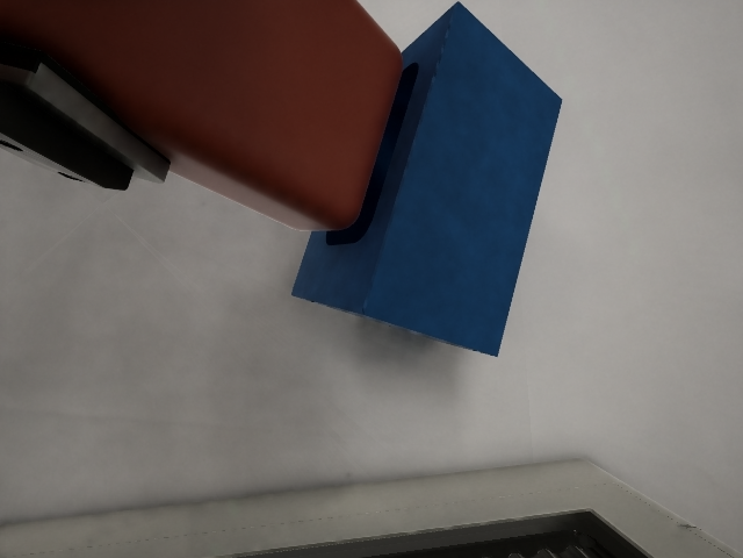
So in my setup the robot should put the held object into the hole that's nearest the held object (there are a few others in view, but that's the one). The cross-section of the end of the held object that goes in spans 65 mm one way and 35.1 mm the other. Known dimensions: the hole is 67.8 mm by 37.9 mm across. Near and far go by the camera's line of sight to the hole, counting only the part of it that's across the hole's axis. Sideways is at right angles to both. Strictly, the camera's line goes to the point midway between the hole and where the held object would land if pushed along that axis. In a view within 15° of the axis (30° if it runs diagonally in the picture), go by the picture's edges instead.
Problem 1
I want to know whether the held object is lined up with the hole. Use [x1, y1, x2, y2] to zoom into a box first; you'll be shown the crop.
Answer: [180, 0, 550, 370]
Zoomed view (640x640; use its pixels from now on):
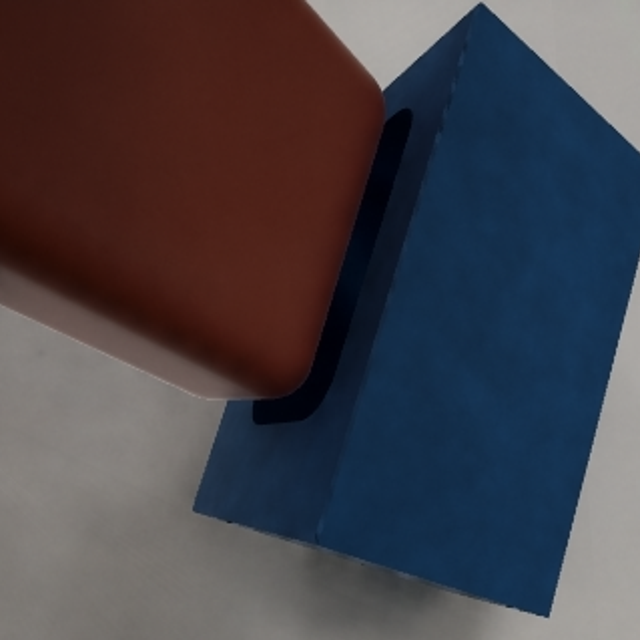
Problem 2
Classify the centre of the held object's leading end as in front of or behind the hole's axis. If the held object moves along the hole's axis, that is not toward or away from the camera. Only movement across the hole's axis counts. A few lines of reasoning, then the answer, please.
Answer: Leading end at (304, 262), hole at (325, 274)
Gap along the axis ≈ 6.9 mm
Pushed straight in, it lands at (333, 278)
Its miss has a component of 8.5 px toward the viewer
Scale that way ≈ 1.68 px/mm
Offset = 8.5 / 1.68 = 5.1 mm
Final answer: in front
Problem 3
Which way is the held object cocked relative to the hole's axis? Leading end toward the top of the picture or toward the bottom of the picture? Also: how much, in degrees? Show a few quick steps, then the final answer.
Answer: Leading end at (304, 262)
50 mm back along its center line: (66, 84)
If it were straight, that would be at (48, 117)
The difference has a component of 36.5 px toward the top of the picture
At about 6.8 px/mm, that's 36.5 / 6.8 = 5.4 mm
Its rear end leans asin(5.4 / 50) = 6° that way, so its leading end points toward the bottom of the picture
Final answer: down, 6°
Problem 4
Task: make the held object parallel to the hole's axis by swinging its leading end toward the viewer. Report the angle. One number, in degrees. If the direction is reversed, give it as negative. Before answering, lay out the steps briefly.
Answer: If it were straight, the held object would be seen about 72° from end-on
It's seen about 60° from end-on
Its rear end leans 72 - 60 = 12° toward the viewer, so its leading end points away from the viewer
Final answer: 12
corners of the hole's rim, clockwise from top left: (328, 169), (422, 91), (321, 418), (244, 427)
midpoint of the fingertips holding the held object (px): (35, 113)
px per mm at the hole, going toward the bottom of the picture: 4.9
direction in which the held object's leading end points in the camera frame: [0.68, 0.30, 0.67]
